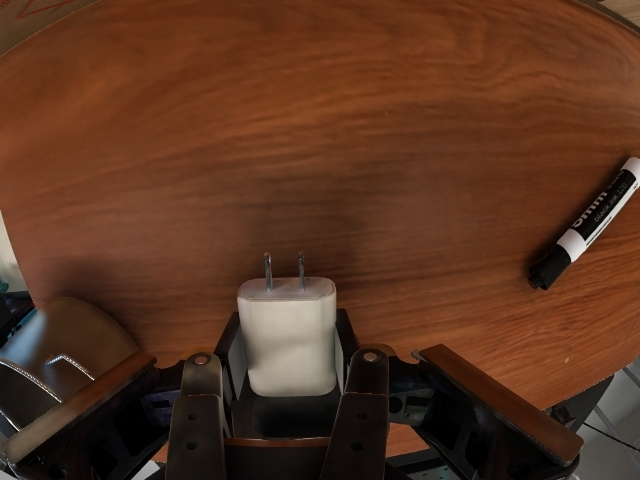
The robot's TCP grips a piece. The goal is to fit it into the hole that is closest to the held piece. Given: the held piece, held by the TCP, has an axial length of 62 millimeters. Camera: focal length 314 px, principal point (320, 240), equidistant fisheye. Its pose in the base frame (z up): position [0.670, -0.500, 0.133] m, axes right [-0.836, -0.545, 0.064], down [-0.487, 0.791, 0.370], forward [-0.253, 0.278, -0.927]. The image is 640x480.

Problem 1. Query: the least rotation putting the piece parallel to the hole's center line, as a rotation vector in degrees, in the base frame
[-7, -4, 0]

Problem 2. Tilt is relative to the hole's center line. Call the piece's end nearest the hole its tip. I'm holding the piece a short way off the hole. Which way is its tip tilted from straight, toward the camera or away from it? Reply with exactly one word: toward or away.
toward

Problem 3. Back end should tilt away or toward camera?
toward

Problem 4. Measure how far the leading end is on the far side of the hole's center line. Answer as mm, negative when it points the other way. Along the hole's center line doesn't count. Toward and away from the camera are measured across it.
16.2

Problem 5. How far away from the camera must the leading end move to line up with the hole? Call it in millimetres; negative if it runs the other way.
-16.2

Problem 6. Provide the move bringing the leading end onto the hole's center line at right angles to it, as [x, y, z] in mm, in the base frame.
[-2.5, -1.7, 16.0]

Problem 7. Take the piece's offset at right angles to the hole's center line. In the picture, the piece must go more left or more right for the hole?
More right

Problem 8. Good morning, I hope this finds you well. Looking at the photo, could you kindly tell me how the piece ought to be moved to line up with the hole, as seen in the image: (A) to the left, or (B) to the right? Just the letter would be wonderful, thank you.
B

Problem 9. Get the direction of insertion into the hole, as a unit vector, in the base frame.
[-0.56, 0.83, 0.00]

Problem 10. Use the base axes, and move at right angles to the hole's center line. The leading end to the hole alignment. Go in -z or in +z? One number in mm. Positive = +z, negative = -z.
16.0
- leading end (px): (293, 380)
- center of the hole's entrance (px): (300, 411)
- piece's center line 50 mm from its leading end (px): (285, 280)
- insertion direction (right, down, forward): [0.01, 0.93, 0.37]
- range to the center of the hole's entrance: 14.1 cm
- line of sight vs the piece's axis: 51°
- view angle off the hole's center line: 37°
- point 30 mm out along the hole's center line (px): (296, 364)
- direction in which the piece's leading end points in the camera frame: [0.02, 0.97, 0.24]
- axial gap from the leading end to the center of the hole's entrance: 3.6 mm
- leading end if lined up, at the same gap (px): (300, 407)
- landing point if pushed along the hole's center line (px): (293, 385)
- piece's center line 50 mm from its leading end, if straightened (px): (285, 288)
